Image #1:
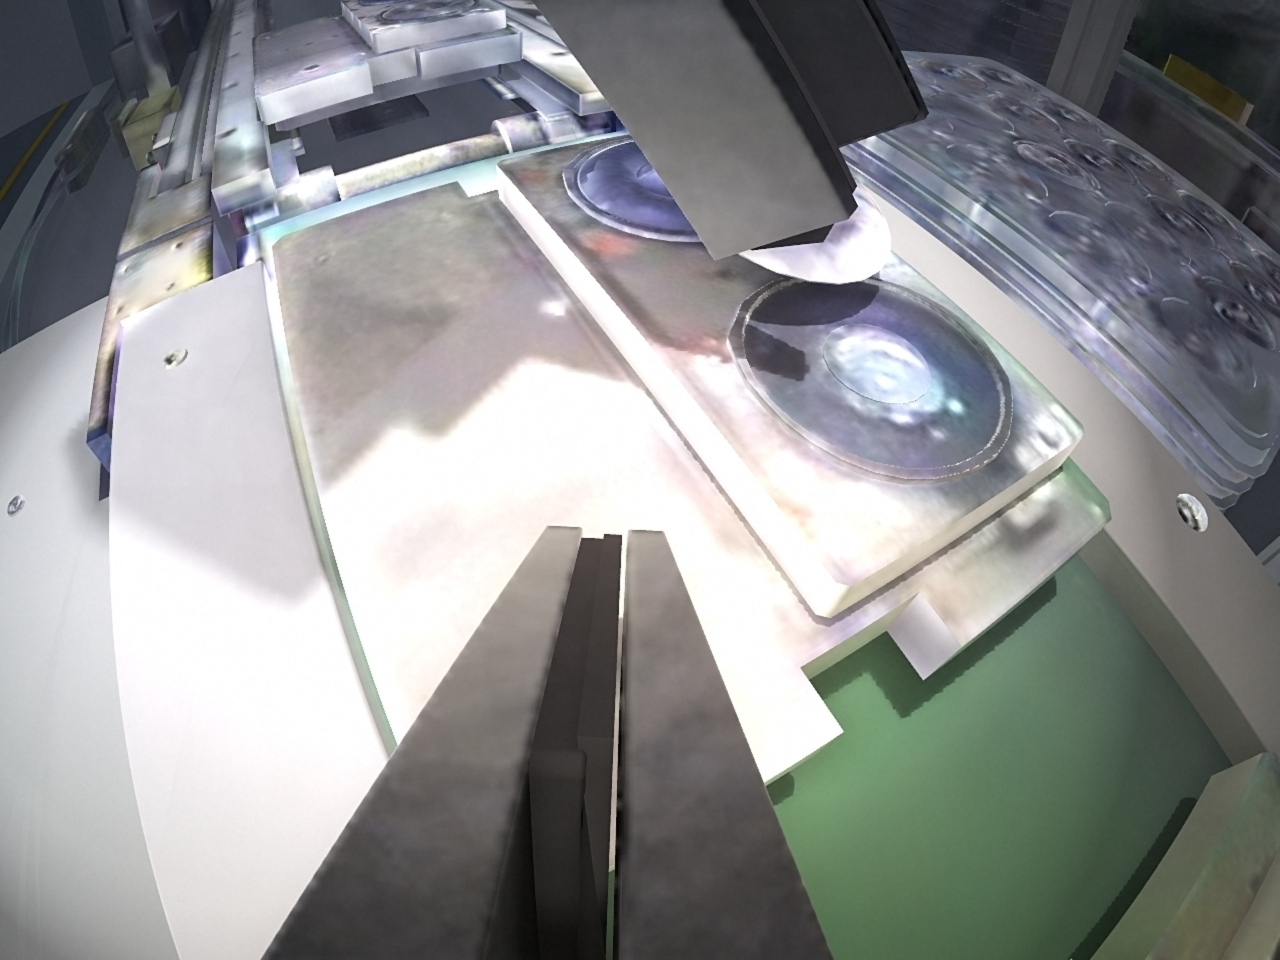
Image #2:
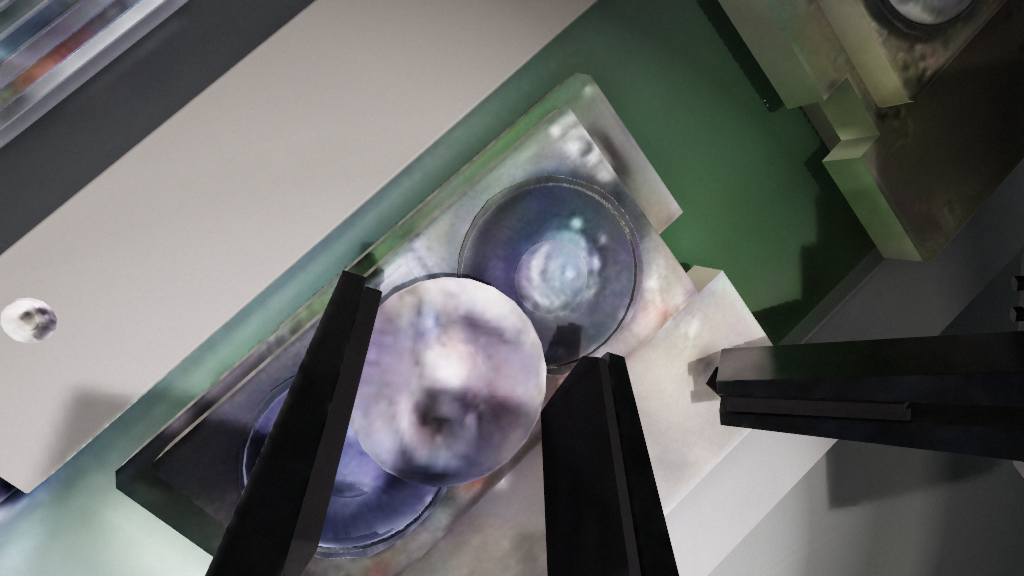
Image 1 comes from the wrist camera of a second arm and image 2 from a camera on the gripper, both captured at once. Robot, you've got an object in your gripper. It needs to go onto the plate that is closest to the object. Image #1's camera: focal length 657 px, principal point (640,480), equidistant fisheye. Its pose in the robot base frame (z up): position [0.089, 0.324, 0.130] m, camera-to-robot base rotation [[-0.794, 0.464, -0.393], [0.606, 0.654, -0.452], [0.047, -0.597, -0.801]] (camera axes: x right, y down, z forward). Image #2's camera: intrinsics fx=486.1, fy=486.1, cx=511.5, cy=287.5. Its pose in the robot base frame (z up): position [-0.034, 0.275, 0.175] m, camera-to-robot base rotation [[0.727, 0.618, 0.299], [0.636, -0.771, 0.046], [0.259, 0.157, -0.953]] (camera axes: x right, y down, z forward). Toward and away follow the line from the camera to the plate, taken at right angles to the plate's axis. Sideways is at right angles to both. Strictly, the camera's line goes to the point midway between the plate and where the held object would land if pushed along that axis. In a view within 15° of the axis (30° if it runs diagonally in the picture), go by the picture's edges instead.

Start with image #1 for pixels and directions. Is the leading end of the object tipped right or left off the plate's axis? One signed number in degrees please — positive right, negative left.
-13
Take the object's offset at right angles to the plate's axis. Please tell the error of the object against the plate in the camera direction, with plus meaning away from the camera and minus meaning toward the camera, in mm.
+3.1 mm
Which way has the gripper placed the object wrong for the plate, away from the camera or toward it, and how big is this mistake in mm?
Away from the camera, 3.1 mm.
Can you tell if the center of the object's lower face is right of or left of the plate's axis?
right
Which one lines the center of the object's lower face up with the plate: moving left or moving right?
left
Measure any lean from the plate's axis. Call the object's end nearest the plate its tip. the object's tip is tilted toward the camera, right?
no
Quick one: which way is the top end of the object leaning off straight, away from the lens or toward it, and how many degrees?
Toward the lens, 7°
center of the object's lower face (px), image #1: (783,194)
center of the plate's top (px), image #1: (759,256)
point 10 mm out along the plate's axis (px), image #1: (767,211)
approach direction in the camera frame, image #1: [-0.05, 0.60, 0.80]
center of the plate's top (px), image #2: (457,370)
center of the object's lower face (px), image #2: (452,380)
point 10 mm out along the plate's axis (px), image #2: (464,384)
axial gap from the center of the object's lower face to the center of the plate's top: 12.7 mm
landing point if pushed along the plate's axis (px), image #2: (445,362)
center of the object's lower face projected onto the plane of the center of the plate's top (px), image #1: (771,250)
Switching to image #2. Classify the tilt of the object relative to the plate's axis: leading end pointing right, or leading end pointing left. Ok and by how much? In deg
left, 11 deg
